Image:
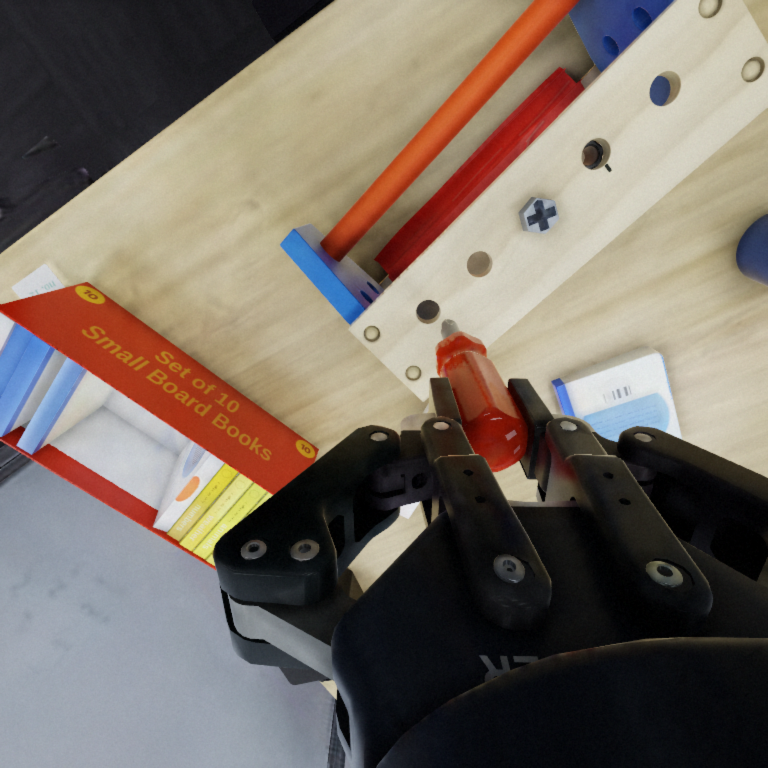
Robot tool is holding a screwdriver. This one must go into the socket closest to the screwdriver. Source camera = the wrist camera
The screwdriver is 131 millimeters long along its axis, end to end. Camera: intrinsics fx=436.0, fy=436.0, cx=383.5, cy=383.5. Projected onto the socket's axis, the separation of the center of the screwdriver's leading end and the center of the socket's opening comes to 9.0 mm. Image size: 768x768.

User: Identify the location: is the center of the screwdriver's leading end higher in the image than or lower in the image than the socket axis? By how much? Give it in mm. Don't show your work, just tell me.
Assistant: 3.8 mm lower
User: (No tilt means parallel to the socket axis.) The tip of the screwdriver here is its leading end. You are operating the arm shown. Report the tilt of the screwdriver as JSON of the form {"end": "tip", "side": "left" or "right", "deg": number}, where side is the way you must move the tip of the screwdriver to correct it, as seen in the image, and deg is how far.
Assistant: {"end": "tip", "side": "right", "deg": 2}
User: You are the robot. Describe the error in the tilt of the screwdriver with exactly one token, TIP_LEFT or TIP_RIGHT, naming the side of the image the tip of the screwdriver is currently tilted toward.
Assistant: TIP_LEFT
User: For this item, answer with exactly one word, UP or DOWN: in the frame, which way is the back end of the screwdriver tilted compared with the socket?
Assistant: DOWN
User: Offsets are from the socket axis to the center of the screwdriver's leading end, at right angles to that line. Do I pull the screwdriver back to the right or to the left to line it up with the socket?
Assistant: left
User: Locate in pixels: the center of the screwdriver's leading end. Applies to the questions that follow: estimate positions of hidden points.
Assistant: [446, 322]
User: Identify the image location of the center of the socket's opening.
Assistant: [428, 312]
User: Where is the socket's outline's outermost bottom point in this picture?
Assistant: [427, 323]
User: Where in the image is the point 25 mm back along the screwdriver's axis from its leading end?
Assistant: [451, 336]
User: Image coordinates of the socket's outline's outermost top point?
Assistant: [428, 300]
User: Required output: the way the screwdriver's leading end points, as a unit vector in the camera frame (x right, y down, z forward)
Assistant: [0.01, -0.44, 0.90]
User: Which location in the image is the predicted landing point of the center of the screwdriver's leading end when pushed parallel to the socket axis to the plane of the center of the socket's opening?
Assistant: [445, 318]
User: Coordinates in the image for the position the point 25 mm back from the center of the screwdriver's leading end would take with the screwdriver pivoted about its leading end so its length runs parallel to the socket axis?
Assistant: [450, 334]
